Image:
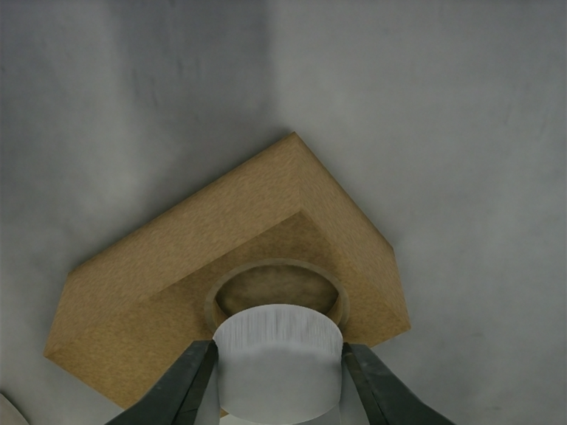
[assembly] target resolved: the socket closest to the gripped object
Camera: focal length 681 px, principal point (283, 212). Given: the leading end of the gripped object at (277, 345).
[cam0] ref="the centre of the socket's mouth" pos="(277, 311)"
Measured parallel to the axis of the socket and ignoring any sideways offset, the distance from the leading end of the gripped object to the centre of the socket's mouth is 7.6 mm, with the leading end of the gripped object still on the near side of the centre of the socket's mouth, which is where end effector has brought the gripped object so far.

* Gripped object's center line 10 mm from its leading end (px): (278, 386)
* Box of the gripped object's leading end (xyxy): [211, 303, 342, 383]
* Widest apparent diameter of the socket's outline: 131 px
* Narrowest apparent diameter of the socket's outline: 89 px
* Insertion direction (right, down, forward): [-0.03, -0.63, 0.78]
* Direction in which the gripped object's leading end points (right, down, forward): [-0.03, -0.68, 0.74]
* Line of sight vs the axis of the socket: 47 degrees
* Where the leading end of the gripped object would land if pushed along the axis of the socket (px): (276, 319)
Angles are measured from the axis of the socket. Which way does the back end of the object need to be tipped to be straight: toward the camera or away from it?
The back end needs to be tipped toward the camera.
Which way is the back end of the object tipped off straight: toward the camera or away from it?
The back end is tipped away from the camera.
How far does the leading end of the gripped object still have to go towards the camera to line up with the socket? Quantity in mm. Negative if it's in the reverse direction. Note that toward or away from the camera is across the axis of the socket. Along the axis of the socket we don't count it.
2
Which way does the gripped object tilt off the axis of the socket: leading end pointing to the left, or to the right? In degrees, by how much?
0 degrees
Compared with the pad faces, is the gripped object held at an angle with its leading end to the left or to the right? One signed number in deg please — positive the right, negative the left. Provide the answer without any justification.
-1
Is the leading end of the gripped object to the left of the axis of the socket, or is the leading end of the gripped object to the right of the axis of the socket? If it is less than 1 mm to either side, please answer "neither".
neither
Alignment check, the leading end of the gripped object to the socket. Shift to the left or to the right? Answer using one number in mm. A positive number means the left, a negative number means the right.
0
